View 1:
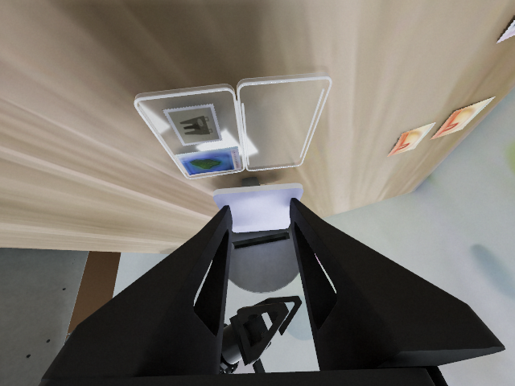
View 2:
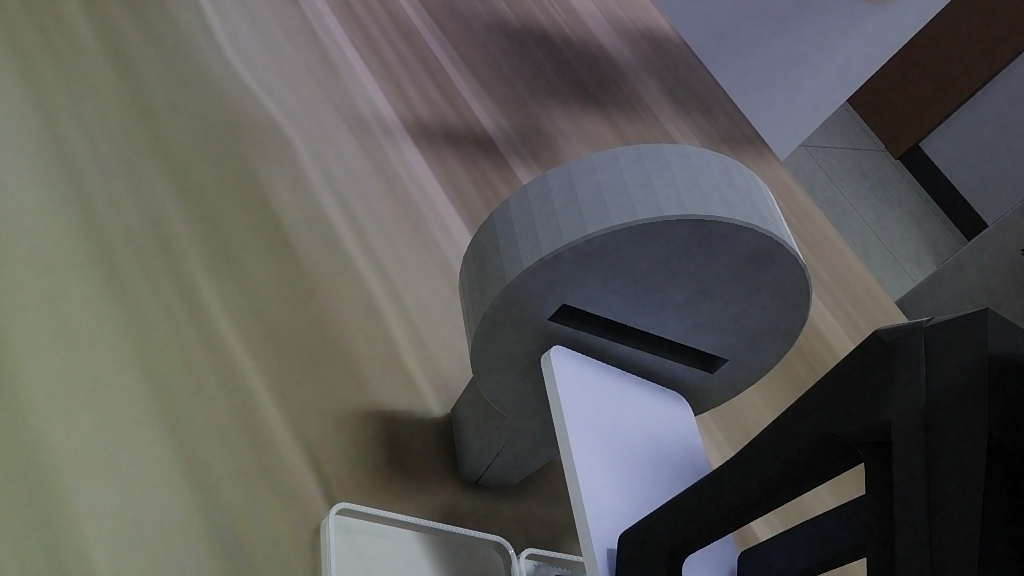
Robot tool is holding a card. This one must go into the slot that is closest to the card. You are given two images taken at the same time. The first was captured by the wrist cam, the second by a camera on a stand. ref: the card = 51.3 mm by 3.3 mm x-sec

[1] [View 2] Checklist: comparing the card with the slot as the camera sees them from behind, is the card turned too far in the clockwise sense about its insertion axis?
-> Yes
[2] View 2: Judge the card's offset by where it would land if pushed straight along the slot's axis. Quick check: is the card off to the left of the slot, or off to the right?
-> It's off to the left.
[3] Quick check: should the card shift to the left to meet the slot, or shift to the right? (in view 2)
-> It should shift to the right.
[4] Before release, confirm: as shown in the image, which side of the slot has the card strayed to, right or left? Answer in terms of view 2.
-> Left
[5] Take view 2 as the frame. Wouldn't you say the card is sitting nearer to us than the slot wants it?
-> No
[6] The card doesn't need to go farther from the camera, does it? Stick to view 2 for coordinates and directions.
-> No, it doesn't.
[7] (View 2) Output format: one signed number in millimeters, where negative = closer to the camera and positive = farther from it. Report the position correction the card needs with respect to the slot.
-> -5.2
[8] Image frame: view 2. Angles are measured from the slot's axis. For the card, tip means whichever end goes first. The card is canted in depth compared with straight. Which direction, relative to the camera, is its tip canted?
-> Toward the camera
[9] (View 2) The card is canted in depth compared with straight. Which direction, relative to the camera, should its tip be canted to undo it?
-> Away from the camera
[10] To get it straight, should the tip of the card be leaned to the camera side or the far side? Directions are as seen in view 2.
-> Lean it 2.2° to the far side.
